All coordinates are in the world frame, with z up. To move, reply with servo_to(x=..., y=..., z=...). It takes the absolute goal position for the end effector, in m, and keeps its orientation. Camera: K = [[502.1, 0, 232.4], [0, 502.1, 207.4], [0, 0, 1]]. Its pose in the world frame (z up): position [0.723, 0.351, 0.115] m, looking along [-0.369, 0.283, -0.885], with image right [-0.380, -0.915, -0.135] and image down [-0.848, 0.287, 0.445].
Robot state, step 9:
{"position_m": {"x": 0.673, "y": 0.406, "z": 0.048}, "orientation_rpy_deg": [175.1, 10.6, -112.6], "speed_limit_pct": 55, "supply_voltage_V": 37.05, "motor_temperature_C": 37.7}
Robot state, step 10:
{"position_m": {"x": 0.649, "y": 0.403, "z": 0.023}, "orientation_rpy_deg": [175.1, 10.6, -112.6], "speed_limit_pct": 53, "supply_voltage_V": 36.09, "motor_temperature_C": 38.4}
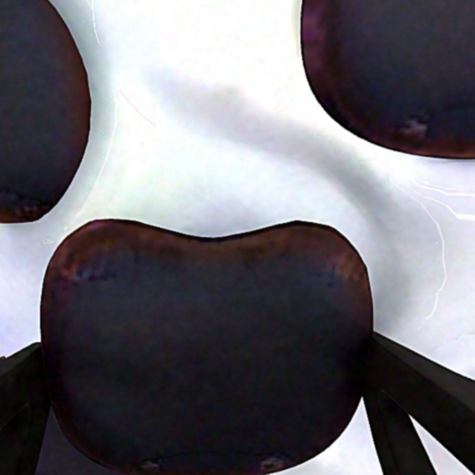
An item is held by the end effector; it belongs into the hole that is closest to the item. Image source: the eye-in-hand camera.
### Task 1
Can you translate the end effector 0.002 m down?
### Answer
servo_to(x=0.649, y=0.403, z=0.021)
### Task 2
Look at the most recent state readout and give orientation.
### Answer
[175.1, 10.6, -112.6]
